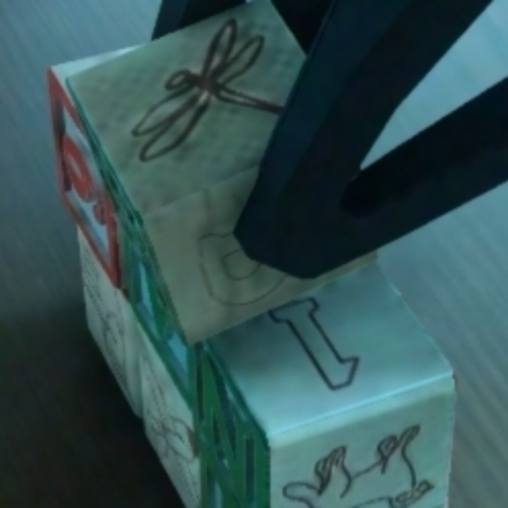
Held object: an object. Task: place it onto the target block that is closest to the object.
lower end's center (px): x=244, y=238
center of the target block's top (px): x=320, y=338
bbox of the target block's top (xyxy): [185, 250, 459, 438]
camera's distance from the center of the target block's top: 25.0 cm
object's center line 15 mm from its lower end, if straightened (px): x=243, y=157
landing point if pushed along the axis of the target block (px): x=245, y=288

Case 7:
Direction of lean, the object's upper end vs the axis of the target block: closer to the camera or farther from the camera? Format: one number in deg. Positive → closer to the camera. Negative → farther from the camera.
10

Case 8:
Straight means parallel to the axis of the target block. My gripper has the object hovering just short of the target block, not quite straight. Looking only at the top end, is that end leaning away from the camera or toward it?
Toward the camera.

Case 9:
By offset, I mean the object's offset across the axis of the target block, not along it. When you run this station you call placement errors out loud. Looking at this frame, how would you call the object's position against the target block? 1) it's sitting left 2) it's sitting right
1

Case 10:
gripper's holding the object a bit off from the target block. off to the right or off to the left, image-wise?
to the left

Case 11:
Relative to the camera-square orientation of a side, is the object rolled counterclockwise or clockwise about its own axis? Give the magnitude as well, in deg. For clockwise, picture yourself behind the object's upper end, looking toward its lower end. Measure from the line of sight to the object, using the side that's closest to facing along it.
10° counterclockwise

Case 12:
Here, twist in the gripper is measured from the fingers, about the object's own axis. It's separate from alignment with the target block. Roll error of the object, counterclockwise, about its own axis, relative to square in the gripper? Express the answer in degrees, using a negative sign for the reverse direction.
-1

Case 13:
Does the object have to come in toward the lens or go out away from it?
in

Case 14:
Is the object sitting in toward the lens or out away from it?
out
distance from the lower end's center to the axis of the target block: 15 mm
